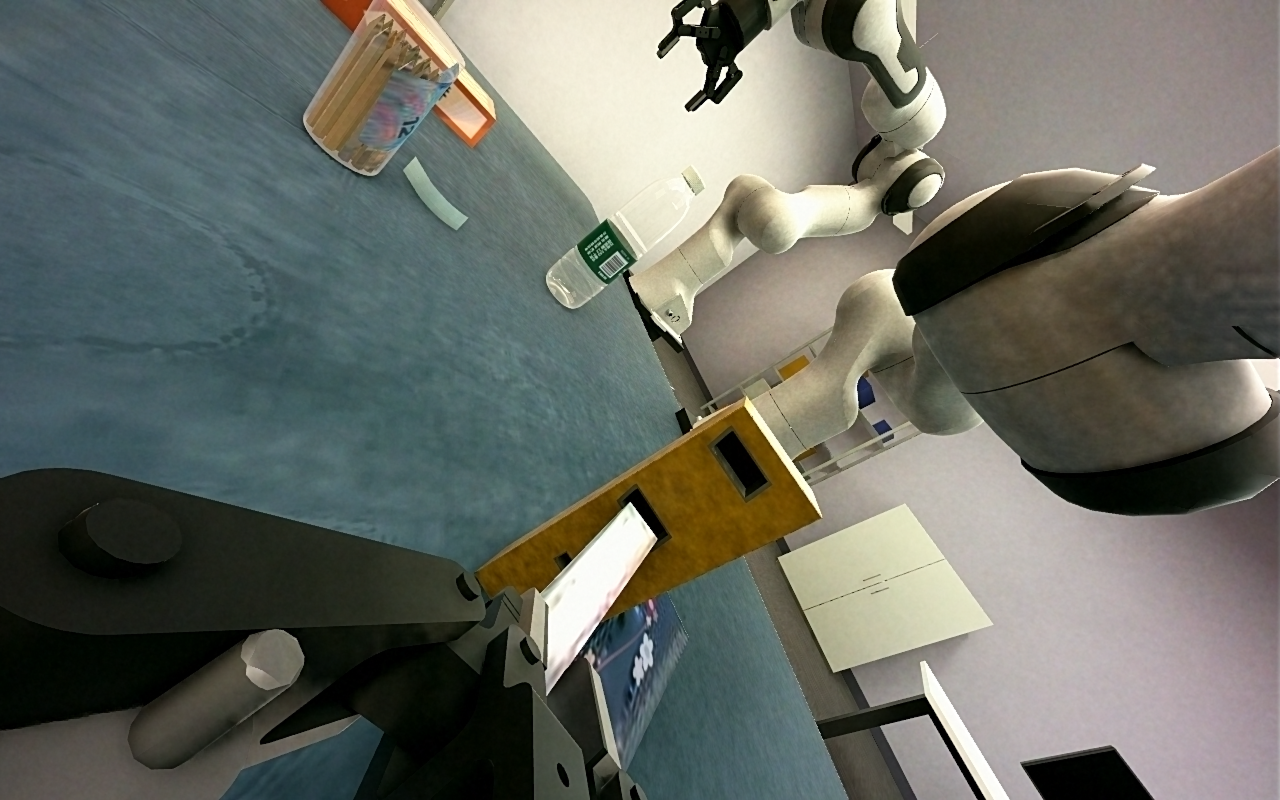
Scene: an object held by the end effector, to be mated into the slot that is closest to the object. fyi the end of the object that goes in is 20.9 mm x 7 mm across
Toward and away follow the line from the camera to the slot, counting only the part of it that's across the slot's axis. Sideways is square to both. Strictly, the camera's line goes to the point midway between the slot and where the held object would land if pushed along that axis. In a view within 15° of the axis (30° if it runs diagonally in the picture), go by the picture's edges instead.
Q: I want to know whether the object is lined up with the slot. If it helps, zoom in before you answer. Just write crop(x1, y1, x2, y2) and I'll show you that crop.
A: crop(480, 430, 730, 680)
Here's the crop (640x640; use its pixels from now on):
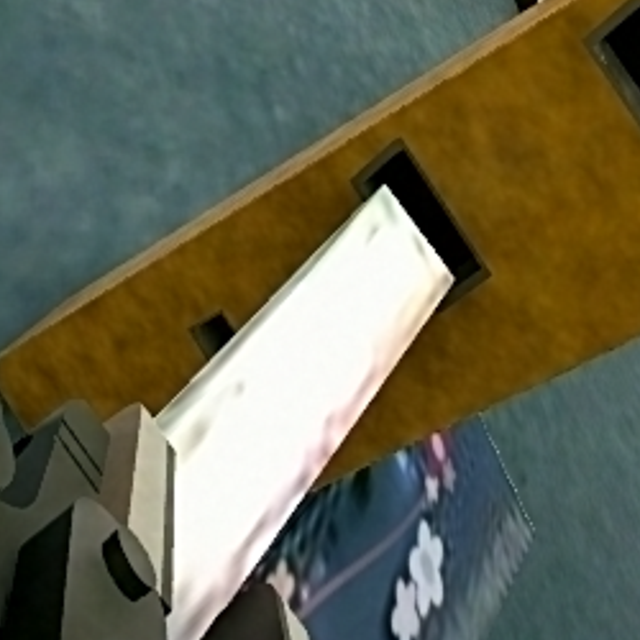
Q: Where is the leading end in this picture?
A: (408, 237)
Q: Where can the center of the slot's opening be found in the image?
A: (418, 226)
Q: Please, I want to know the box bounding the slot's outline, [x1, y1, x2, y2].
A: [359, 149, 480, 301]
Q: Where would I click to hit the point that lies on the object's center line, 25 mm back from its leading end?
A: (318, 346)
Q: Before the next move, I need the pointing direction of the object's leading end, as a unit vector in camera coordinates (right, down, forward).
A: [0.52, -0.39, 0.76]
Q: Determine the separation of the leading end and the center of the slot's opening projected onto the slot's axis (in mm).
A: 5 mm
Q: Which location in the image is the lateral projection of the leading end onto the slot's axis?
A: (410, 239)
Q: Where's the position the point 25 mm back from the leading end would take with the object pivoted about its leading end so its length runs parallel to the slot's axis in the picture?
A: (355, 316)
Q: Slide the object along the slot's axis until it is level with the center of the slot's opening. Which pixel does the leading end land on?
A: (417, 223)
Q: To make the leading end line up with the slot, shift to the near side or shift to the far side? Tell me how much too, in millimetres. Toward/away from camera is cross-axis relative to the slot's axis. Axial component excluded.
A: 0 mm
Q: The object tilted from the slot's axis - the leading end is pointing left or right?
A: Right
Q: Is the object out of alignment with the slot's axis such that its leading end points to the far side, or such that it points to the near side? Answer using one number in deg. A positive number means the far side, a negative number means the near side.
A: -21.8
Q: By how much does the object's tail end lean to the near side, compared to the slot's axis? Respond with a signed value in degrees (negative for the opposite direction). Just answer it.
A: -21.8
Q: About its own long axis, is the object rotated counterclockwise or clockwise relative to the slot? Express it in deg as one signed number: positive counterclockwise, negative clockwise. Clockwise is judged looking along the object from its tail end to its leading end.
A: -0.8
